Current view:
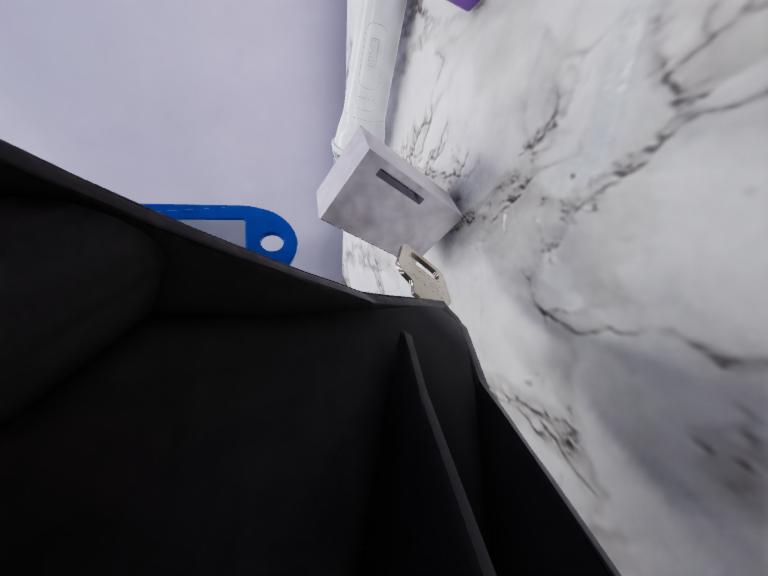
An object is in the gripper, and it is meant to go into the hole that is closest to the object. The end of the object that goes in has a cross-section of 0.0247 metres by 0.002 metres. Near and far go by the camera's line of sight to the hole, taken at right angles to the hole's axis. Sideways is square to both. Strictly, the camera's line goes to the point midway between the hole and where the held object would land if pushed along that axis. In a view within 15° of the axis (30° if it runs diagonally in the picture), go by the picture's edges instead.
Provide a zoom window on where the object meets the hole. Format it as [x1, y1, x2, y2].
[290, 100, 520, 330]
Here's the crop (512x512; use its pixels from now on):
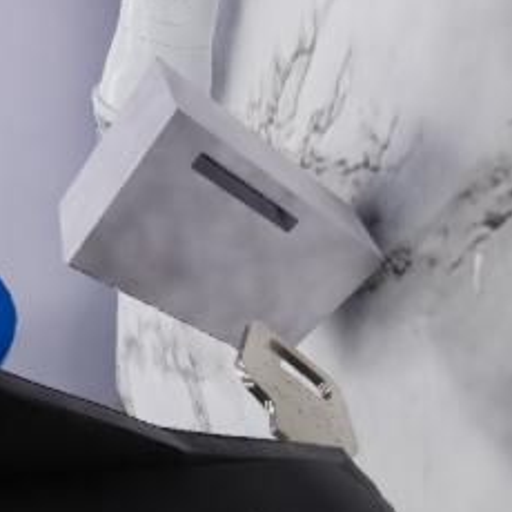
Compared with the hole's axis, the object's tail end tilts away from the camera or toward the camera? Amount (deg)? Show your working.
Leading end at (295, 354)
20 mm back along its center line: (300, 425)
If it were straight, that would be at (331, 439)
The difference has a component of 20.7 px toward the camera
At about 3.91 px/mm, that's 20.7 / 3.91 = 5.3 mm
Its tail end leans asin(5.3 / 20) = 15° that way, so its leading end points away from the camera
Answer: Toward, 15°
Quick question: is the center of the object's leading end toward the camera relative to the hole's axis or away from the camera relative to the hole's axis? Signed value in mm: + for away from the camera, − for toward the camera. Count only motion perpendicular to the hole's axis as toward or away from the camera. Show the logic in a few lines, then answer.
Leading end at (295, 354), hole at (247, 195)
Gap along the axis ≈ 33.4 mm
Pushed straight in, it lands at (249, 247)
Its miss has a component of 47.5 px away from the camera
Scale that way ≈ 4.2 px/mm
Offset = 47.5 / 4.2 = 11.3 mm
Answer: 11.3
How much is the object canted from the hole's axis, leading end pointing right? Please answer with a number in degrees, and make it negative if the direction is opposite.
9
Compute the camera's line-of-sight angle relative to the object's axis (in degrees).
32°
